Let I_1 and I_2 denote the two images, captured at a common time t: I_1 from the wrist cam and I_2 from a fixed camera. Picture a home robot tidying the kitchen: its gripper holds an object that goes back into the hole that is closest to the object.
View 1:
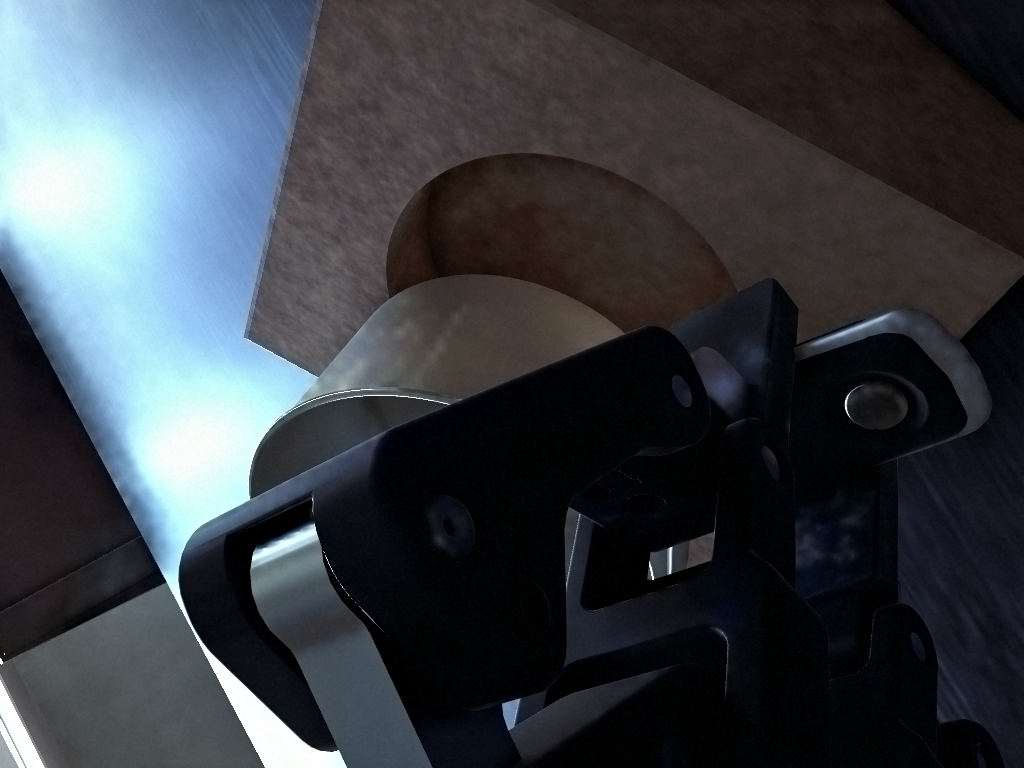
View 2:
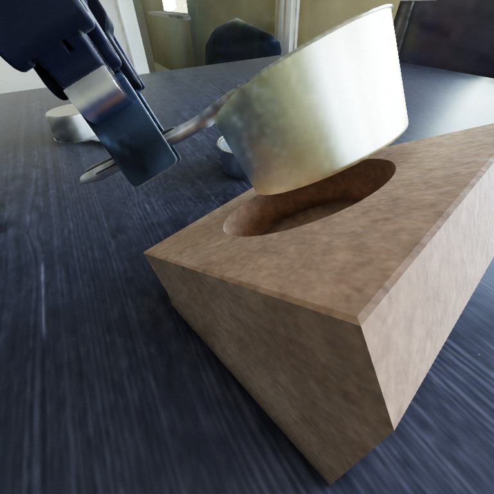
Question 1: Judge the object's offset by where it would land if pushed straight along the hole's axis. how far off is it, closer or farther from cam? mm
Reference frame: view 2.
farther, 18.2 mm
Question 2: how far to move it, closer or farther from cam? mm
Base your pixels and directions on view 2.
closer, 18.2 mm
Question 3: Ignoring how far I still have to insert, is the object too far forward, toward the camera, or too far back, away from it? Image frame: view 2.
It's too far back.
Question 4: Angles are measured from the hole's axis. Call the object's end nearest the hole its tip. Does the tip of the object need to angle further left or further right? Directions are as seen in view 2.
Further left
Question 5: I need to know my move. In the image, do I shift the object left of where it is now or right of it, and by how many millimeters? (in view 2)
Left of it, 15.9 mm
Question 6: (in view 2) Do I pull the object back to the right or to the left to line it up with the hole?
left
